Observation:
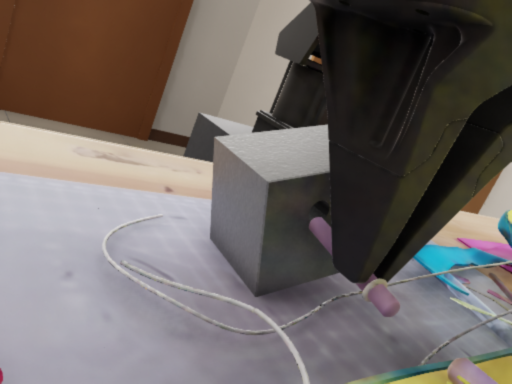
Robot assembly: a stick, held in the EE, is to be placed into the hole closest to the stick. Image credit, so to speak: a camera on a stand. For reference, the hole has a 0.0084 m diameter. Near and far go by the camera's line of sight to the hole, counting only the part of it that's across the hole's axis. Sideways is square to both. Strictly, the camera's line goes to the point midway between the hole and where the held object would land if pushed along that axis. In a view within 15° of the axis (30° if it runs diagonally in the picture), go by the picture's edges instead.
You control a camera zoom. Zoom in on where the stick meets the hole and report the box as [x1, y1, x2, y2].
[260, 170, 360, 270]
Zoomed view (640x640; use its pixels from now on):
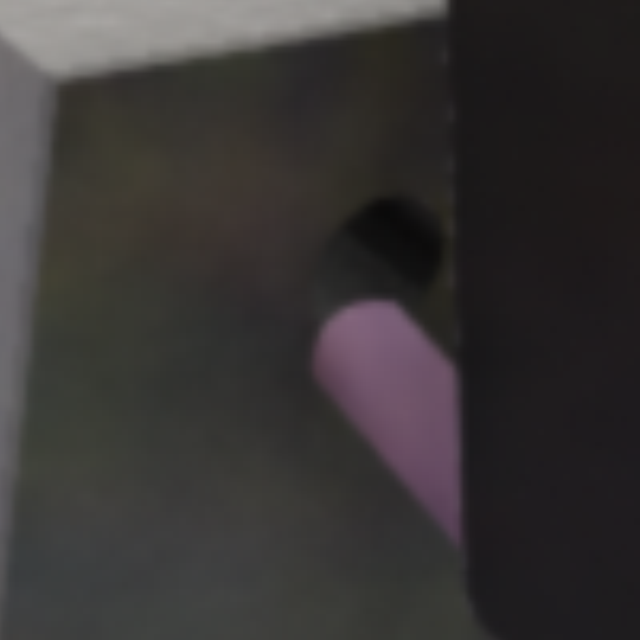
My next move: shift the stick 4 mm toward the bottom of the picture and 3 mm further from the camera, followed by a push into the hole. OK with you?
Not yet. That move goes the wrong way. Tilt the stick's back end 7 degrees toward the top of the picture, pivoting on its leading end. Move the stick 4 mm toward the top of the picture and 3 mm further from the camera. Then guide it straight in.
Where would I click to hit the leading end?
(351, 336)
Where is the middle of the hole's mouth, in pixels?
(378, 267)
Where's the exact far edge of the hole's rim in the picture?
(420, 302)
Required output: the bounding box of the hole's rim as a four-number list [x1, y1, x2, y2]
[310, 196, 445, 337]
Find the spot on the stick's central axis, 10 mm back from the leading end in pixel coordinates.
(457, 456)
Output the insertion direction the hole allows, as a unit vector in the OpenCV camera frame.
[-0.48, -0.43, 0.76]
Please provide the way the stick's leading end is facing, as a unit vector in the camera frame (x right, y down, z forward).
[-0.42, -0.53, 0.74]
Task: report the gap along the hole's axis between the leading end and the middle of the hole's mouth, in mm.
4 mm
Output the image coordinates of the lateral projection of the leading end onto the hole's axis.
(428, 307)
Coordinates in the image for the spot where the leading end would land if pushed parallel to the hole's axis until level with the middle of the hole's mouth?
(302, 295)
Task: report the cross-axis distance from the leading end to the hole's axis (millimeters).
5 mm
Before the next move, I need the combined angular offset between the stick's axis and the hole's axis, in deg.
7 degrees
